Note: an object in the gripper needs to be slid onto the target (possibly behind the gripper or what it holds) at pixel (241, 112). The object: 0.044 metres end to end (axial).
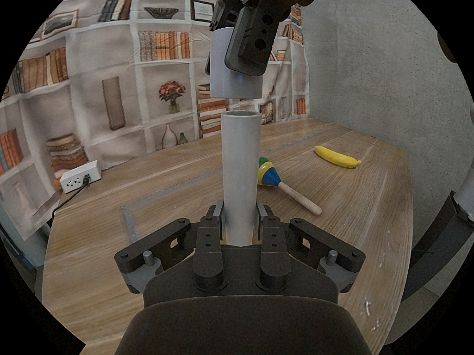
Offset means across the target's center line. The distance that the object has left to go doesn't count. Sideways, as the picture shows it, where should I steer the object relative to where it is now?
Further right
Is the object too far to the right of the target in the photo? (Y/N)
N
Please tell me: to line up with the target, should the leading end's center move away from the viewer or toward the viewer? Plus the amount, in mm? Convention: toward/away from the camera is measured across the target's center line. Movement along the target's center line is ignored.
Unclear from this view: somewhere between 10.0 mm toward and 7.0 mm away. A closer look or another angle would help.
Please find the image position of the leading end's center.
[236, 97]
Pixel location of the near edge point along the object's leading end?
[235, 98]
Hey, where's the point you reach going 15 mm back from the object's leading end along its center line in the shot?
[236, 75]
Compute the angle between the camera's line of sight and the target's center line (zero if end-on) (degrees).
81 degrees
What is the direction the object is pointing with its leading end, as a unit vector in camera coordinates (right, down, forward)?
[-0.02, 0.87, 0.50]
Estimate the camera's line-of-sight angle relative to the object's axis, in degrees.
87 degrees
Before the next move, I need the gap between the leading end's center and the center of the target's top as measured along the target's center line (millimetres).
10.2 mm
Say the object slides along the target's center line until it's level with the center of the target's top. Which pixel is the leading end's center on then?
[236, 112]
